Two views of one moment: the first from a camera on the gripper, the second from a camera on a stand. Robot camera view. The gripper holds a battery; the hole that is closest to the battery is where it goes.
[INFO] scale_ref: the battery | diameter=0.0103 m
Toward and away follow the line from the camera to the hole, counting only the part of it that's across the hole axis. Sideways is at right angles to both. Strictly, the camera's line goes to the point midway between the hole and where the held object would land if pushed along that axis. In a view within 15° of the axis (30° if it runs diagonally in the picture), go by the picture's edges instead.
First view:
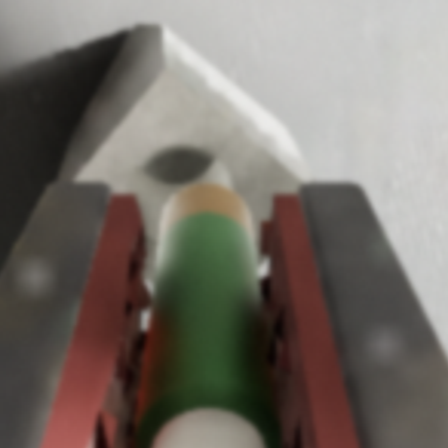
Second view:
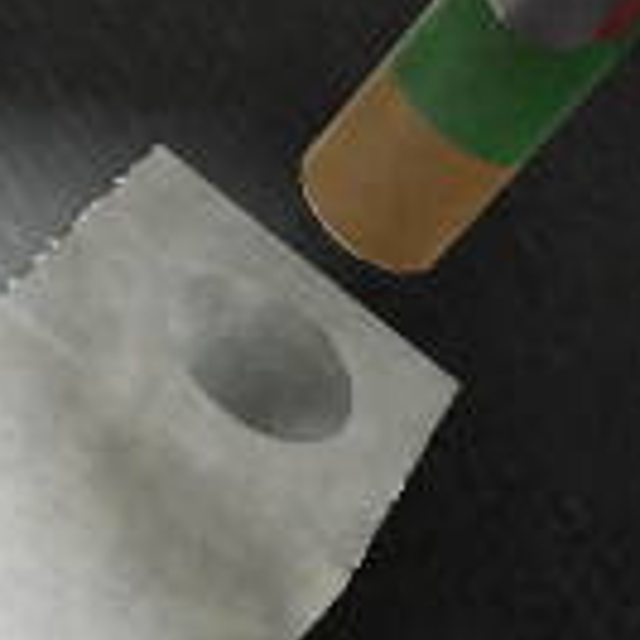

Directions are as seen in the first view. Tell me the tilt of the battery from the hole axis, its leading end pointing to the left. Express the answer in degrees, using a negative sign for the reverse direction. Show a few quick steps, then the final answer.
Leading end at [206, 220]
30 mm back along its center line: [207, 350]
If it were straight, that would be at [227, 349]
The difference has a component of 20.3 px to the left
At about 12.15 px/mm, that's 20.3 / 12.15 = 1.7 mm
Its rear end leans asin(1.7 / 30) = 3° that way, so its leading end points to the right
Answer: -3
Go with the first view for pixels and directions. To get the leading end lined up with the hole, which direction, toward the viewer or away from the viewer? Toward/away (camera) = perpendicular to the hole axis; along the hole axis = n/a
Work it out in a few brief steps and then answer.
The first view: leading end at [206, 220], hole at [179, 196]
The second view: leading end at [354, 225], hole at [262, 356]
Let g be the gap along the axis, d the offset away from the first view's camera, and s the offset to the right in the first view
s ≈ 2.8 mm
In the first view it looks 3.0 mm out along the axis: 0.33 g + 0.94 d - 0.04 s = 3.0
In the second view it looks 9.8 mm out along the axis: 0.81 g + 0.4 d - 0.44 s = 9.8
Solving: g = 14.5 mm, d = -1.8 mm
Answer: Away
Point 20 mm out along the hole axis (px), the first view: [185, 256]
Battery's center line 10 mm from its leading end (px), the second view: [450, 115]
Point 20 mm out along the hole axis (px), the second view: [426, 150]
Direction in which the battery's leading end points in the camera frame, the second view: [-0.56, 0.71, 0.43]
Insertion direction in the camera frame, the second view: [-0.51, 0.72, 0.46]
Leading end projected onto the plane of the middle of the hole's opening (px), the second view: [236, 374]
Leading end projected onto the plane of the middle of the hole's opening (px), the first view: [199, 181]
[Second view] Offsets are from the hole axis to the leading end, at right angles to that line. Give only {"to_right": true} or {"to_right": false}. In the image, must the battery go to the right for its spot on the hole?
{"to_right": true}
